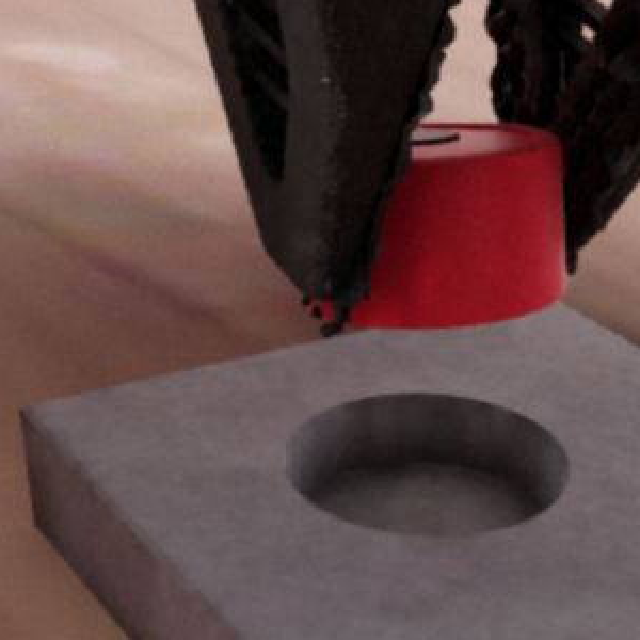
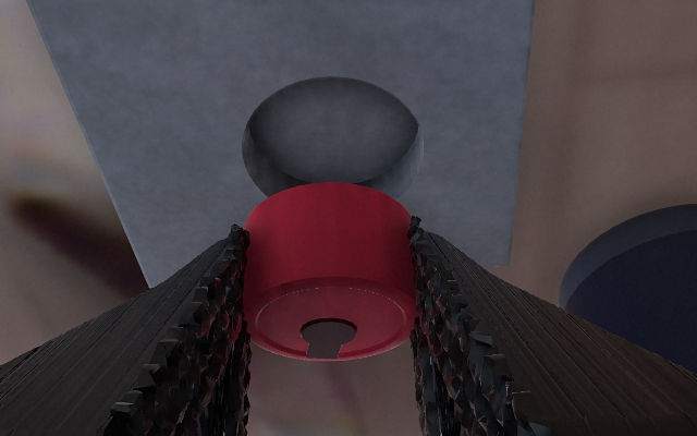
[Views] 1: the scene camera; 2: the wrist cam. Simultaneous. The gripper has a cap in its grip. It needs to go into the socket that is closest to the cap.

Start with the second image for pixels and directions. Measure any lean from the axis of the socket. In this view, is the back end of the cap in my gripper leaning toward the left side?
No
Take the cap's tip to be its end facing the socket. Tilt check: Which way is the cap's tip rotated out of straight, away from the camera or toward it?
The tip is rotated 10° toward the camera.
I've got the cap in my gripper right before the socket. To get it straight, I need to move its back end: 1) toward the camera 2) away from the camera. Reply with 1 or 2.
1
